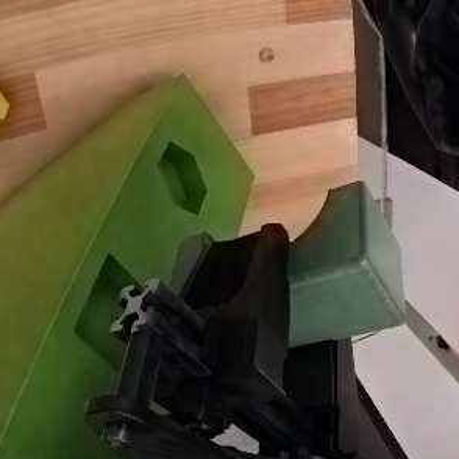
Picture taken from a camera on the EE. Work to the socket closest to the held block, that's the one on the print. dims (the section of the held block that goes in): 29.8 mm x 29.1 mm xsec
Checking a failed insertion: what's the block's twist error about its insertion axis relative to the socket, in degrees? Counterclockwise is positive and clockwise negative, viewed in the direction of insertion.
5°
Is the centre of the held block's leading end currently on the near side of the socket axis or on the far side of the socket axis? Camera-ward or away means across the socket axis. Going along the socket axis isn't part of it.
far side
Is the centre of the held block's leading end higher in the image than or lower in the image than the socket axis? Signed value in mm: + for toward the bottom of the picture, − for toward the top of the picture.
0.0
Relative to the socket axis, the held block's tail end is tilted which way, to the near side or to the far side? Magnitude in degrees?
1° to the far side
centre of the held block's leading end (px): (196, 303)
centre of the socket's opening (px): (125, 322)
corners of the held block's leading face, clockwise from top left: (177, 239), (228, 293), (216, 366), (157, 315)
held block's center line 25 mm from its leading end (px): (266, 283)
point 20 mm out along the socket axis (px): (171, 310)
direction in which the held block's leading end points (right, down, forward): [-0.87, 0.25, 0.43]
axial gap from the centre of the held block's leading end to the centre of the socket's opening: 26.2 mm
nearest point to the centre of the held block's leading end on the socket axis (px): (187, 305)
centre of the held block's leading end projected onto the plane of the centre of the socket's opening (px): (134, 319)
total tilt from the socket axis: 1°
